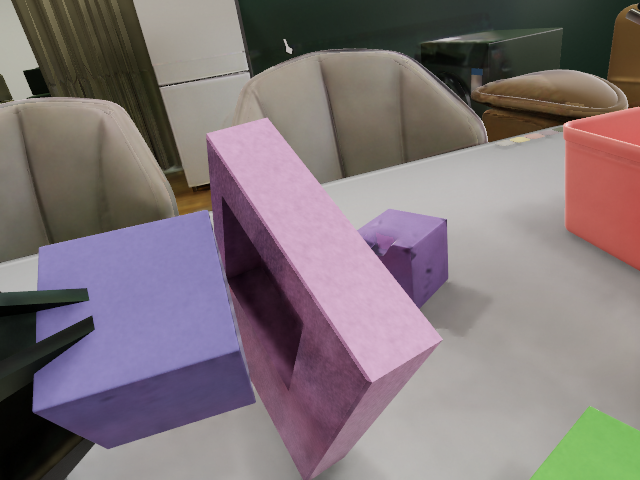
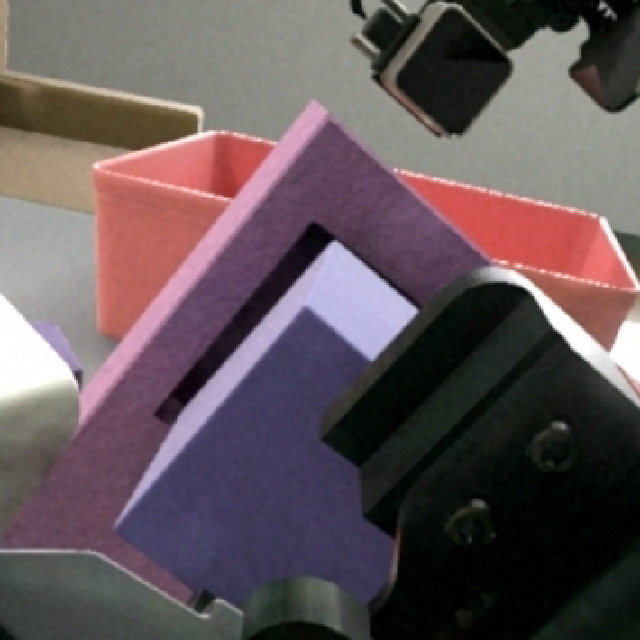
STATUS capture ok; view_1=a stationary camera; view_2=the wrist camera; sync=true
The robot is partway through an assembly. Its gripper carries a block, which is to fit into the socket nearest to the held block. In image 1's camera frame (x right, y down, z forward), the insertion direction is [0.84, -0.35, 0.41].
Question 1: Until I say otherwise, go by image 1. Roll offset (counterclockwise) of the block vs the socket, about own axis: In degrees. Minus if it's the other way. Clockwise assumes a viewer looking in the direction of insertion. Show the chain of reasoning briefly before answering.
Across its leading end, its midline runs from (219, 249) to (249, 381)
Matched to the socket, that would run from (219, 249) to (249, 381)
So it's rolled about 0°
=> 0

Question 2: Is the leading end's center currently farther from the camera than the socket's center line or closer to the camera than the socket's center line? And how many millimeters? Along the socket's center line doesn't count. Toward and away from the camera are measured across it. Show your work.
Image 1: leading end at (233, 309), socket at (256, 297)
Image 2: leading end at (350, 406), socket at (331, 390)
Let g be the gap along the axis, d the offset away from image 1's camera, and s the offset downward in image 1
s ≈ 0.5 mm
In image 1 it looks 10.5 mm out along the axis: 0.97 g + 0.24 d = 10.5
In image 2 it looks 2.8 mm across the axis (right is positive): -1.0 d + 0.07 s = 2.8
Solving: g = 11.5 mm, d = -2.8 mm
=> Closer, 2.8 mm

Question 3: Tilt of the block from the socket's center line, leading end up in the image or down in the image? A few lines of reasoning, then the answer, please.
Leading end at (233, 309)
50 mm back along its center line: (101, 344)
If it were straight, that would be at (101, 368)
The difference has a component of 22.3 px up in the image
At about 2.75 px/mm, that's 22.3 / 2.75 = 8.1 mm
Its tail end leans asin(8.1 / 50) = 9° that way, so its leading end points down in the image
=> Down

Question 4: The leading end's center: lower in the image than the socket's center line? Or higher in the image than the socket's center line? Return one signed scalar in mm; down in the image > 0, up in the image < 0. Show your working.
Leading end at (233, 309), socket at (256, 297)
Gap along the axis ≈ 11.5 mm
Pushed straight in, it lands at (258, 297)
Its miss has a component of 1.3 px down in the image
Scale that way ≈ 2.43 px/mm
Offset = 1.3 / 2.43 = 0.5 mm
=> 0.5

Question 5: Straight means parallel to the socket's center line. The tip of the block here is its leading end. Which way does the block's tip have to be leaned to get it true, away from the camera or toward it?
Away
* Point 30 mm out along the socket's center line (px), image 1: (187, 328)
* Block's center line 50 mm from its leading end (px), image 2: (329, 496)
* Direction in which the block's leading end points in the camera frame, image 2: [0.06, -0.38, 0.92]
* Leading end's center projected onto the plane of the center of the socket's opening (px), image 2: (342, 387)

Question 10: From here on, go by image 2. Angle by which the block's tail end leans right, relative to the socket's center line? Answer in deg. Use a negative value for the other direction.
-12
